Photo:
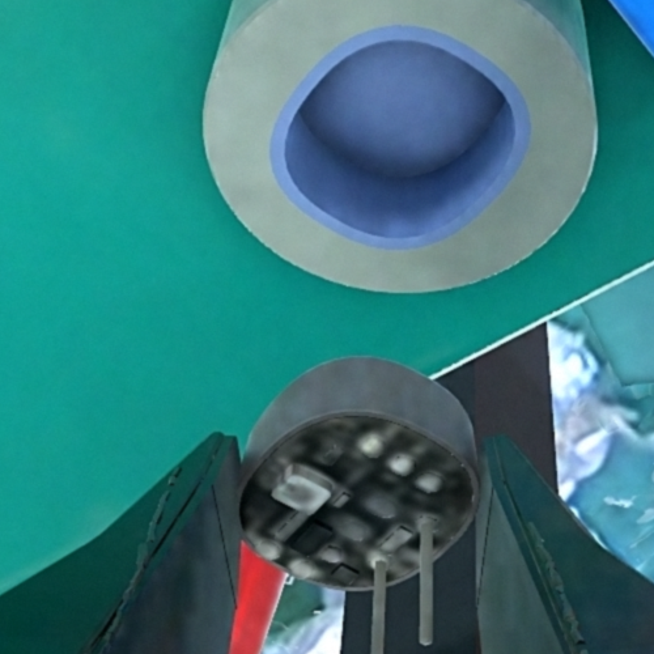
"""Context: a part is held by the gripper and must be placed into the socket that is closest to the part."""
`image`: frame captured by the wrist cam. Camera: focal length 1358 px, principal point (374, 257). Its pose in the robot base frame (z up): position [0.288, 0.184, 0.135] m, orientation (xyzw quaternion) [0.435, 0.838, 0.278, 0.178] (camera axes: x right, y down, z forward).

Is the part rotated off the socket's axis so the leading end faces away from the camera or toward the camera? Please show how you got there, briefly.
If it were straight, the part would be seen about 46° from end-on
It's seen about 44° from end-on
Its rear end leans 46 - 44 = 2° toward the camera, so its leading end points away from the camera
Final answer: away
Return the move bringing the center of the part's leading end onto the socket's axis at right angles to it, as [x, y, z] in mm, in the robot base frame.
[-17.4, -8.2, 0.0]
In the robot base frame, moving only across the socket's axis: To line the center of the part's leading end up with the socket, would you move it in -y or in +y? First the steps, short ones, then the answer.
Move right ≈ 1.8 mm, along [-0.51, 0.86, 0.00]
Move away from the camera ≈ -19.2 mm, along [0.86, 0.51, 0.00]
y: 1.8 × 0.86 + -19.2 × 0.51 = -8.2 mm
Final answer: -y
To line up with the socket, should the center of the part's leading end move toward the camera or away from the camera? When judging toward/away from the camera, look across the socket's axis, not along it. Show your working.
Leading end at (358, 440), socket at (398, 144)
Gap along the axis ≈ 33.1 mm
Pushed straight in, it lands at (374, 261)
Its miss has a component of 118.8 px away from the camera
Scale that way ≈ 6.2 px/mm
Offset = 118.8 / 6.2 = 19.2 mm
Final answer: toward
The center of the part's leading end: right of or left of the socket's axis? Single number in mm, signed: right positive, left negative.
-1.8
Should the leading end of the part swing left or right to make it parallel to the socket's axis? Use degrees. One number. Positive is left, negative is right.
-1
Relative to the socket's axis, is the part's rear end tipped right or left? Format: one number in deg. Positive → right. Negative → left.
1
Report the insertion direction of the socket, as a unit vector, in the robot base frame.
[0.00, 0.00, -1.00]
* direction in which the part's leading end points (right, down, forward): [0.04, -0.58, 0.81]
